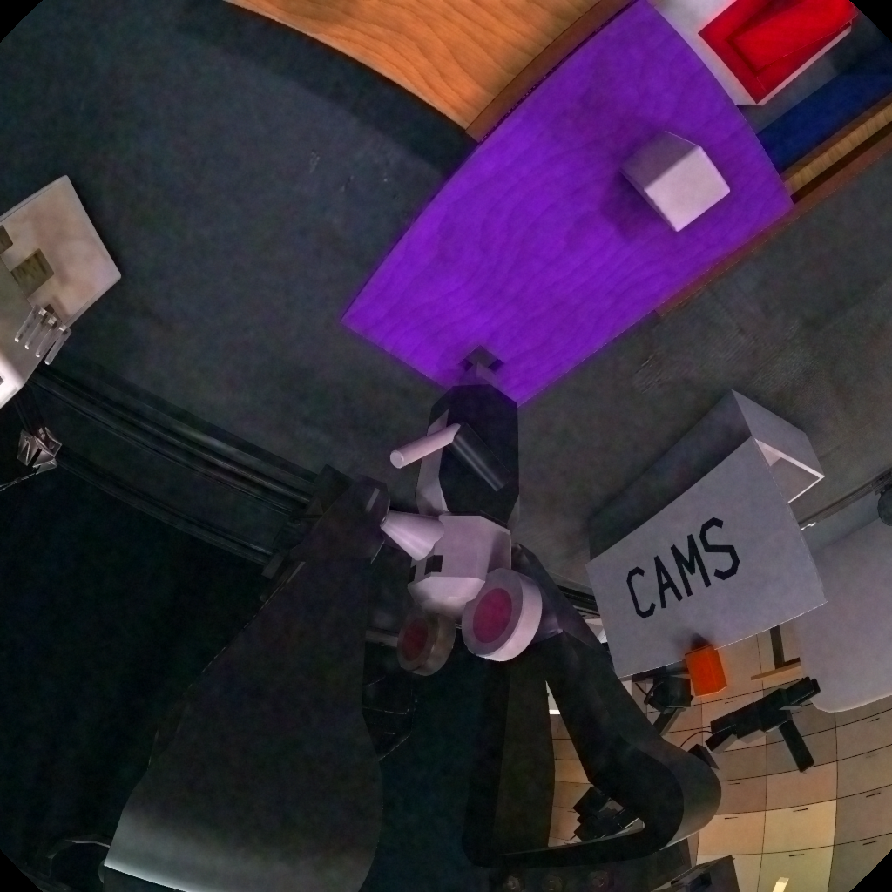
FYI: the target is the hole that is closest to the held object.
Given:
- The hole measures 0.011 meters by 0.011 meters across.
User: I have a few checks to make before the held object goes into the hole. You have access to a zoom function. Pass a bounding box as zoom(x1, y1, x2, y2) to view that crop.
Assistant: zoom(410, 300, 560, 450)
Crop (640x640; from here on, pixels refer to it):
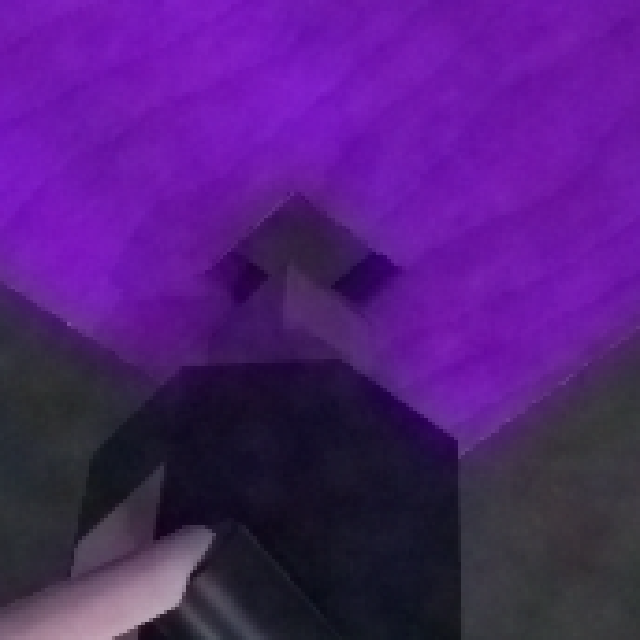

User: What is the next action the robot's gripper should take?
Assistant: Tilt the held object's rear end 4.3 degrees away from the camera, pivoting on its leading end. Shift the held object 2.1 mm towards the camera. Then guide it straight in.

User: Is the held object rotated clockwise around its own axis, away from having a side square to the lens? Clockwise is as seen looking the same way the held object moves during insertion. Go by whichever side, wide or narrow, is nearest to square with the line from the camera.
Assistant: Yes
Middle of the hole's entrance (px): (301,274)
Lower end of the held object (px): (295,306)
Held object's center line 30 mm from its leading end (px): (275,557)
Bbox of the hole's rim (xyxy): [201, 194, 401, 348]
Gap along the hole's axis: 1.7 mm
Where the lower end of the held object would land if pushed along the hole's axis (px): (296,293)
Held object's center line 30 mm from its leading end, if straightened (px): (271,578)
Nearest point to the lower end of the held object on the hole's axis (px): (300,287)
